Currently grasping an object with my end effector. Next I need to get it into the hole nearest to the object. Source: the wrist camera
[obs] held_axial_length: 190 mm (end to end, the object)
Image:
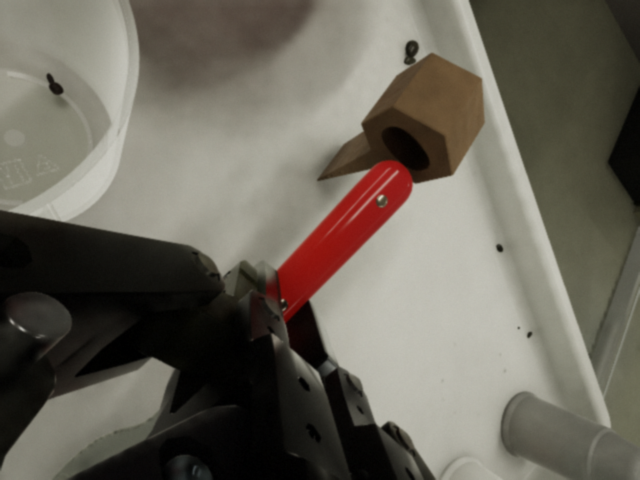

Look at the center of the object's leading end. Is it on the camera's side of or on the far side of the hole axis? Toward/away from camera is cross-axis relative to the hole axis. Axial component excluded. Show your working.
Leading end at (404, 168), hole at (405, 149)
Gap along the axis ≈ 3.3 mm
Pushed straight in, it lands at (409, 161)
Its miss has a component of 8.4 px away from the camera
Scale that way ≈ 1.66 px/mm
Offset = 8.4 / 1.66 = 5.1 mm
Final answer: Far side
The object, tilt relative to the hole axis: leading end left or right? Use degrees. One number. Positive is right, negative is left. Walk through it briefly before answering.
Leading end at (404, 168)
50 mm back along its center line: (309, 267)
If it were straight, that would be at (330, 280)
The difference has a component of 25.2 px left
At about 2.96 px/mm, that's 25.2 / 2.96 = 8.5 mm
Its tail end leans asin(8.5 / 50) = 10° that way, so its leading end points right
Final answer: 10
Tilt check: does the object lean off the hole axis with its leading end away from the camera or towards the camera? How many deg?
9° towards
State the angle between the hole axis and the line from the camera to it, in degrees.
55
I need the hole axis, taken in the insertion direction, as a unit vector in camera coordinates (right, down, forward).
[0.55, -0.78, 0.29]
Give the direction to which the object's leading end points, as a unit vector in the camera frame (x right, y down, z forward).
[0.69, -0.71, 0.12]
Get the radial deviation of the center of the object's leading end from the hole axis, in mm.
6.2
